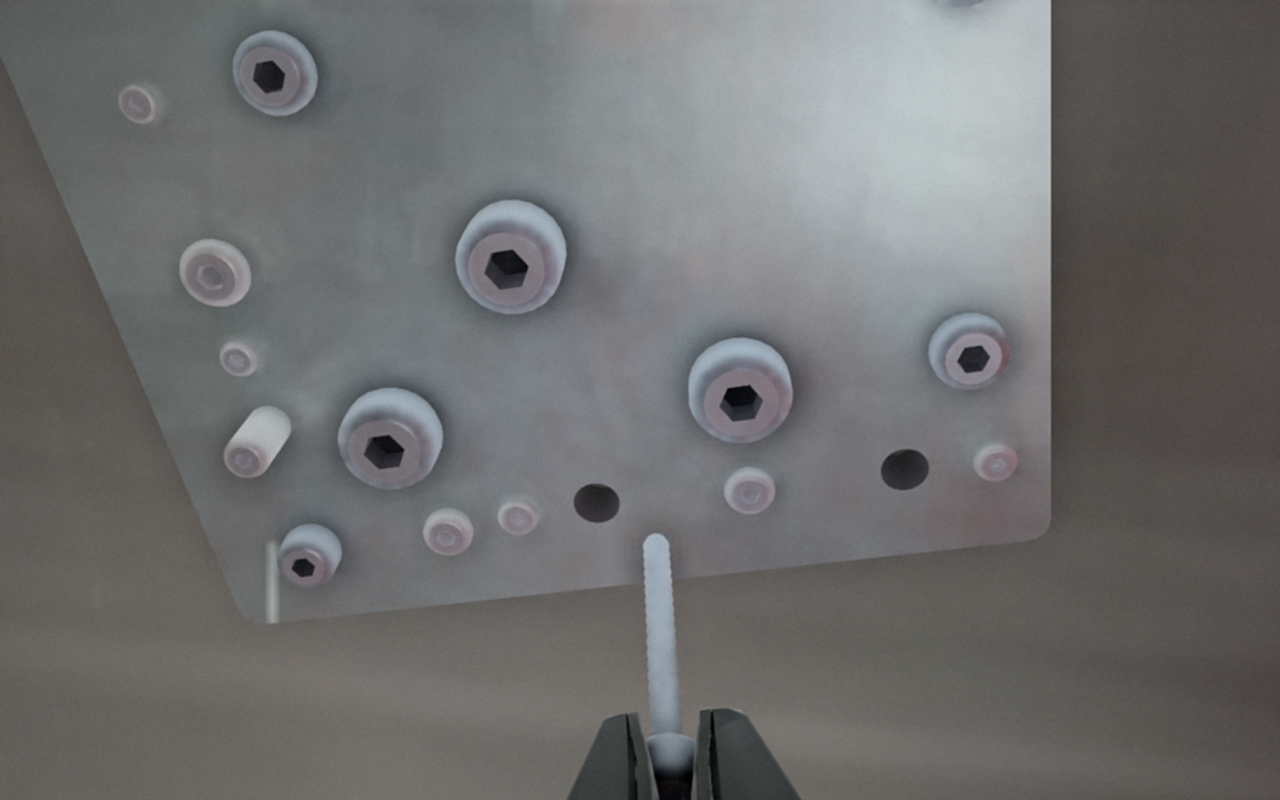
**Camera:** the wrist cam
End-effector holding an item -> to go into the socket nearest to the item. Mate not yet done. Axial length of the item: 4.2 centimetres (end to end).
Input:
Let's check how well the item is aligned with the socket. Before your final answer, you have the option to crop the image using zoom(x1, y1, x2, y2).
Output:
zoom(490, 460, 790, 760)
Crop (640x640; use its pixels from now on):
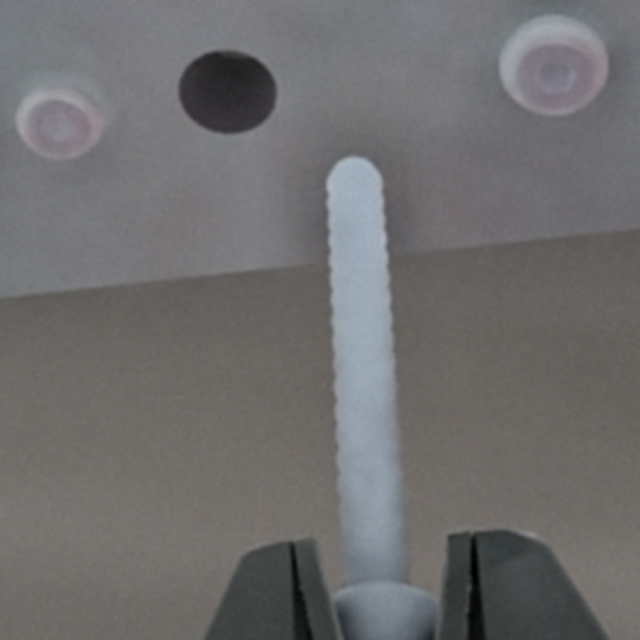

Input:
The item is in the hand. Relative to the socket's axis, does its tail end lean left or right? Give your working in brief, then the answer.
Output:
Leading end at [354, 176]
30 mm back along its center line: [373, 530]
If it were straight, that would be at [338, 540]
The difference has a component of 33.3 px right
At about 21.15 px/mm, that's 33.3 / 21.15 = 1.6 mm
Its tail end leans asin(1.6 / 30) = 3° that way, so its leading end points left
Answer: right

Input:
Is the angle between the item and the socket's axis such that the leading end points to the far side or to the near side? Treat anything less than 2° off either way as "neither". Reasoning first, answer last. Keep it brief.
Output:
If it were straight, the item would be seen about 35° from end-on
It's seen about 34° from end-on
Its tail end leans 35 - 34 = 1° to the near side, so its leading end points to the far side
Answer: neither
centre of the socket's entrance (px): [227, 92]
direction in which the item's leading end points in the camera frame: [-0.02, -0.44, 0.90]
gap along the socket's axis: 8.4 mm
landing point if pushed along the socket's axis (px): [357, 98]
